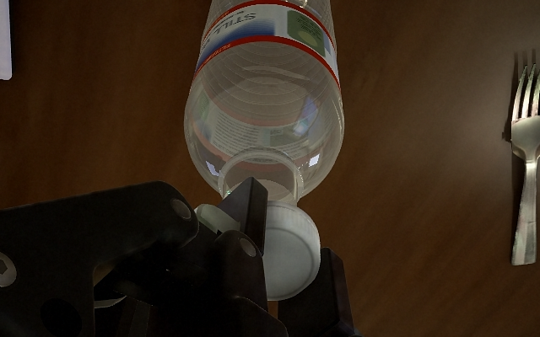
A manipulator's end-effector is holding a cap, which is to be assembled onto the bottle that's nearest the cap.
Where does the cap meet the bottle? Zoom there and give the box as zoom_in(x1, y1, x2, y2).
zoom_in(170, 130, 370, 330)
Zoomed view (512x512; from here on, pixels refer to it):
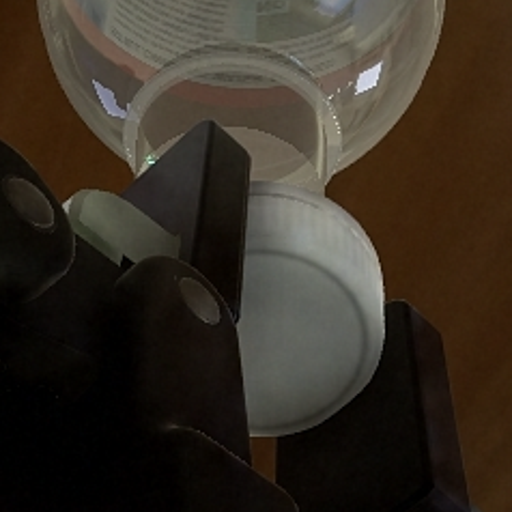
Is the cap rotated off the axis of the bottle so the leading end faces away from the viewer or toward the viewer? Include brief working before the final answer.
If it were straight, the cap would be seen about 46° from end-on
It's seen about 32° from end-on
Its tail end leans 46 - 32 = 14° toward the viewer, so its leading end points away from the viewer
So: Away
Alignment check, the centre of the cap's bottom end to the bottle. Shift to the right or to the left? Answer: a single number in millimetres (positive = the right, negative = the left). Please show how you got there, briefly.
Leading end at (261, 286), bottle at (228, 198)
Gap along the axis ≈ 16.8 mm
Pushed straight on, it lands at (264, 190)
Its miss has a component of 34.9 px to the right
Scale that way ≈ 7.77 px/mm
Offset = 34.9 / 7.77 = 4.5 mm
So: -4.5
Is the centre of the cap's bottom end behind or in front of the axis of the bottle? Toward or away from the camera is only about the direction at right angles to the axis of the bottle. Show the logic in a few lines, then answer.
Leading end at (261, 286), bottle at (228, 198)
Gap along the axis ≈ 16.8 mm
Pushed straight on, it lands at (264, 190)
Its miss has a component of 9.5 px toward the viewer
Scale that way ≈ 5.71 px/mm
Offset = 9.5 / 5.71 = 1.7 mm
So: In front
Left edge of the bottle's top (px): (132, 194)
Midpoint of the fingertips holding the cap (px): (262, 274)
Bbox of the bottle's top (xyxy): [133, 125, 324, 265]
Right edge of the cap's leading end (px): (381, 291)
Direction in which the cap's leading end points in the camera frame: [0.02, -0.41, 0.91]
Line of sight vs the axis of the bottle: 43 degrees
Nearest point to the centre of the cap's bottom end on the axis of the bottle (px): (223, 294)
